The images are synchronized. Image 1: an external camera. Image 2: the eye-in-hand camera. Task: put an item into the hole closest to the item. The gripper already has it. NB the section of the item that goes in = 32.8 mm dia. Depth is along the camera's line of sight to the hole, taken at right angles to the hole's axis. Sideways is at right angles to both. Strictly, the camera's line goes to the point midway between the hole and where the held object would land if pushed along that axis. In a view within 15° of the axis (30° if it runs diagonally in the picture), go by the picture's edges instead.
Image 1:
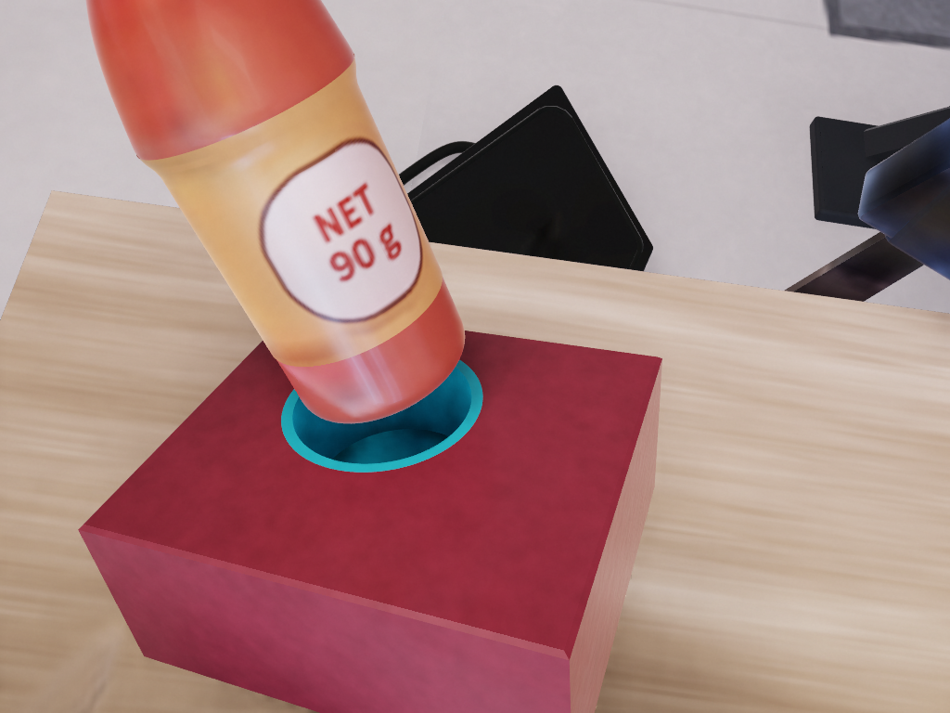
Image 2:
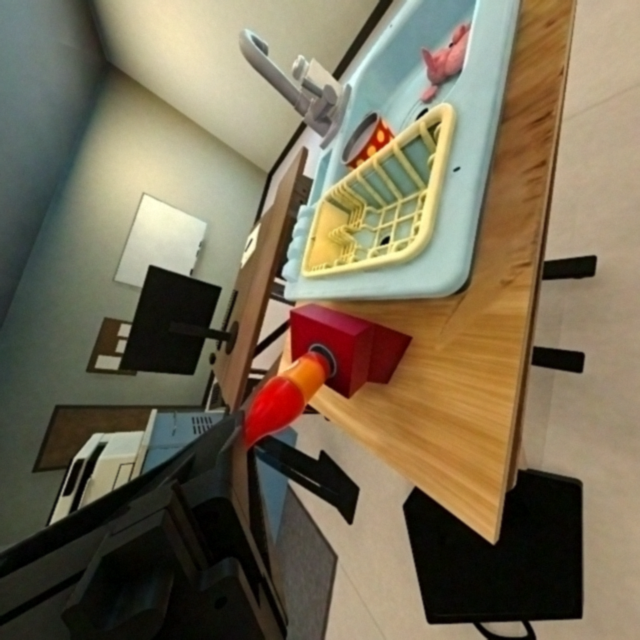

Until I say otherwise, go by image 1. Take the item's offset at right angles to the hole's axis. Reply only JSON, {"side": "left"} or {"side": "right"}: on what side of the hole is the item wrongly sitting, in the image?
{"side": "right"}

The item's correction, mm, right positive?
-2.3 mm

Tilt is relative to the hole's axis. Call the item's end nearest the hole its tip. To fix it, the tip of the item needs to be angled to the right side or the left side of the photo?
It needs to be angled to the left side.

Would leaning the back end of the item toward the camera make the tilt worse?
No

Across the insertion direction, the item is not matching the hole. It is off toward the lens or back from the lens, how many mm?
Back from the lens, 1.4 mm.
